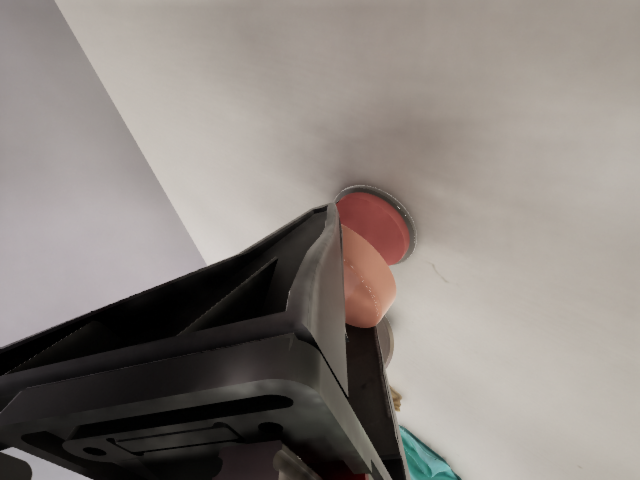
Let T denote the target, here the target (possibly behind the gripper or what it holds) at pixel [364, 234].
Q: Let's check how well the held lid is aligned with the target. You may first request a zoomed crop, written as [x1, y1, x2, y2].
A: [250, 130, 460, 340]
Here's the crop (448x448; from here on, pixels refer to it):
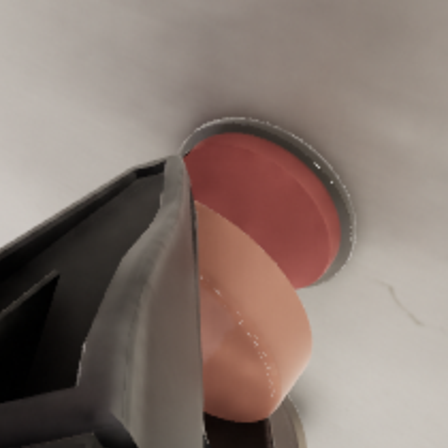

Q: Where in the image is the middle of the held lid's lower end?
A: (199, 291)

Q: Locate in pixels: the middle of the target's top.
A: (244, 223)

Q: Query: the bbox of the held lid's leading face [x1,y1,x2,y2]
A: [107, 189, 313, 381]

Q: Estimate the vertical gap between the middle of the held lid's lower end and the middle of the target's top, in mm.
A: 29.8

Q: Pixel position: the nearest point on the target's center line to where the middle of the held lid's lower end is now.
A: (179, 295)

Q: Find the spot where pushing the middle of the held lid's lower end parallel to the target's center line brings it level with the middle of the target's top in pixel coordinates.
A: (265, 215)

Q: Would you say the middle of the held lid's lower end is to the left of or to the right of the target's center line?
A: right

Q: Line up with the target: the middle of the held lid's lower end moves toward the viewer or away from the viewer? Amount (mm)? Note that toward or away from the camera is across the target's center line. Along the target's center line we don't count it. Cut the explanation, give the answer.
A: 7.6 mm away

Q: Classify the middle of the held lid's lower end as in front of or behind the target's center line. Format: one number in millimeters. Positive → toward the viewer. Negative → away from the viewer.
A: 7.6

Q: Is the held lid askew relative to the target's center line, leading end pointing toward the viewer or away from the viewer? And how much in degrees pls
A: 1° toward

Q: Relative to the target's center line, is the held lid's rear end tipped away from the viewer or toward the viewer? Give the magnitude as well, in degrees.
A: 1° away

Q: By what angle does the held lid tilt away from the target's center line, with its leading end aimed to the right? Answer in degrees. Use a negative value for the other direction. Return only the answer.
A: 1
